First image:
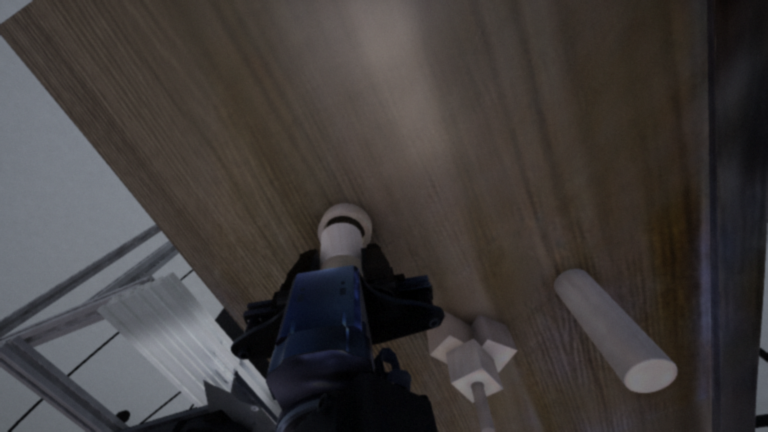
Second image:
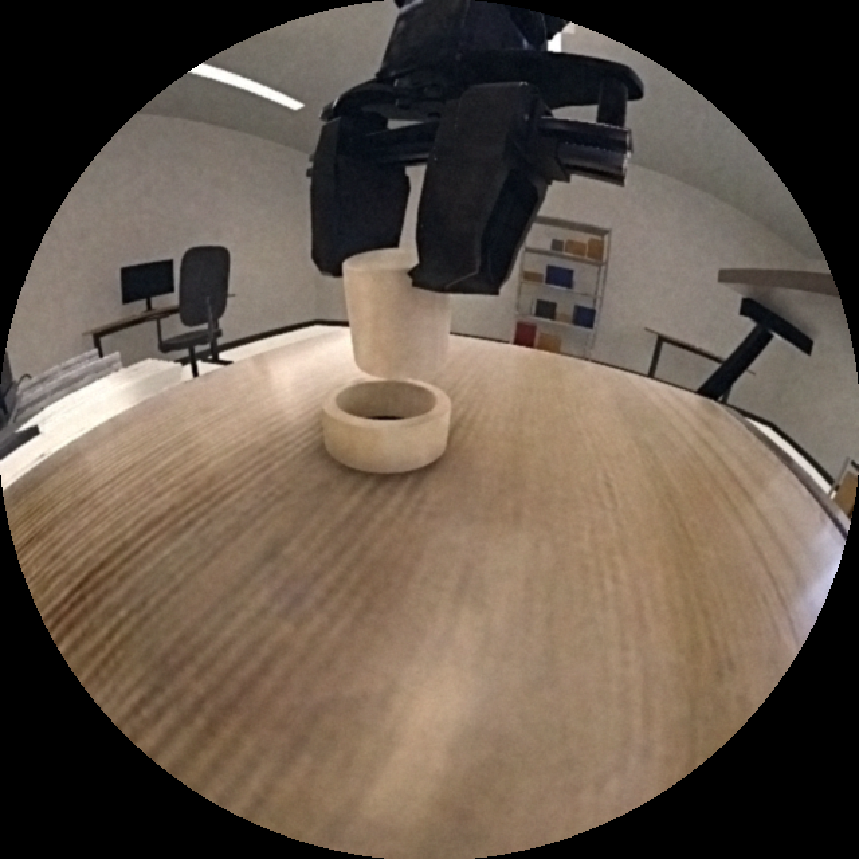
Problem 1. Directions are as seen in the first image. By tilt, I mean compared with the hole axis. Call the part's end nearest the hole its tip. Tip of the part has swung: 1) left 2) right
1

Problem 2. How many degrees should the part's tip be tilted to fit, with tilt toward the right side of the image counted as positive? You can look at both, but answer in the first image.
13°

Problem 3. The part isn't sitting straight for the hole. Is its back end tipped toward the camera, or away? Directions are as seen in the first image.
Away

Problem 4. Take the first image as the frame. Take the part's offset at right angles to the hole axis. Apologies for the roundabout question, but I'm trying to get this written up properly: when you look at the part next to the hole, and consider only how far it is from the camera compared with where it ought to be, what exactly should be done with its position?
Move it farther from the camera
